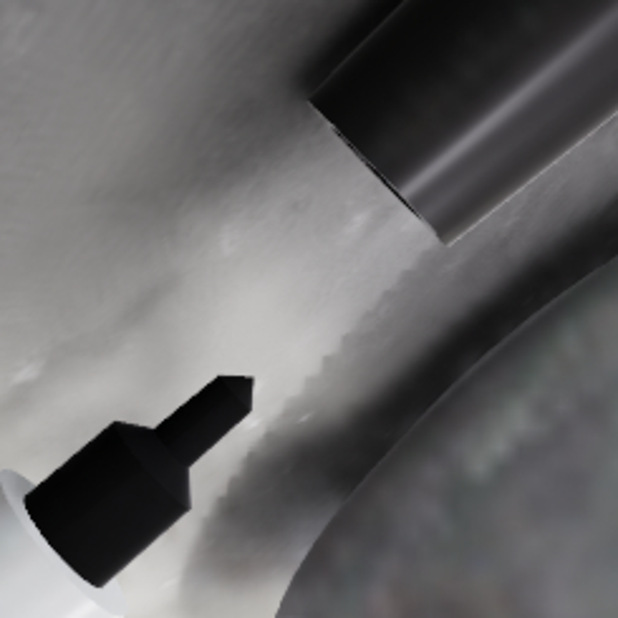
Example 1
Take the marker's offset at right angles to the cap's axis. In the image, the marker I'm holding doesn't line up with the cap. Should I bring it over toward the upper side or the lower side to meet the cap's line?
upper
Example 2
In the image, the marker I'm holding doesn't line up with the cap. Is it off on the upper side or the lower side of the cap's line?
lower
